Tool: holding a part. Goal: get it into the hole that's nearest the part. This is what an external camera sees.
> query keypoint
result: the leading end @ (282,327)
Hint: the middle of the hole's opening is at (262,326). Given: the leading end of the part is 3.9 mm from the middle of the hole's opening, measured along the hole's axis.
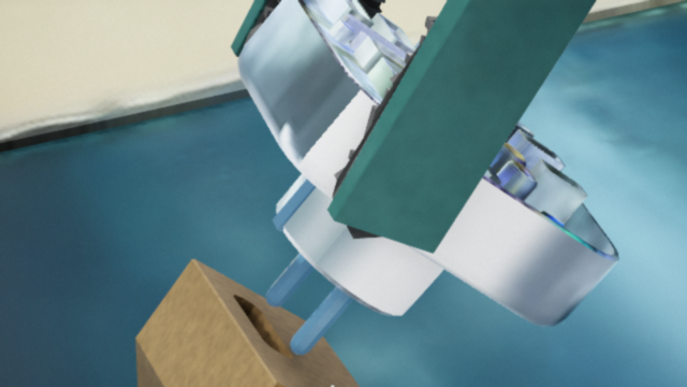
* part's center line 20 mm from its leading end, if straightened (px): (336,253)
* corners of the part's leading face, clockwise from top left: (260,295), (275,303), (304,360), (289,351)
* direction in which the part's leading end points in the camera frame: [-0.63, 0.74, 0.22]
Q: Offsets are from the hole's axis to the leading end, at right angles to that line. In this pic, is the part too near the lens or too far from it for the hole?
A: Too near
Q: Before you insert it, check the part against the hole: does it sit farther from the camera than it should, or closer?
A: Closer
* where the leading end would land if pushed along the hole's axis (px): (271,341)
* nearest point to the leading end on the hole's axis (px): (273,311)
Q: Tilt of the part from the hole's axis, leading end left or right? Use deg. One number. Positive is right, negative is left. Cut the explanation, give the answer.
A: -4
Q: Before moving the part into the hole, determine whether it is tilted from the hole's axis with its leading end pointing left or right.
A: left
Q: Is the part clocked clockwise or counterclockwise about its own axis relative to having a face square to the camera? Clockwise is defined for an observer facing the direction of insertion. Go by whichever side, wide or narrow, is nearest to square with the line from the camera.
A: counterclockwise
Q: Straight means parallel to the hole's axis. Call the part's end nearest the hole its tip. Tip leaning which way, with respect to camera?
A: Away from the camera.
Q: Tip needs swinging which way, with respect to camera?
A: Toward the camera.
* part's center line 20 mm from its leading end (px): (340,258)
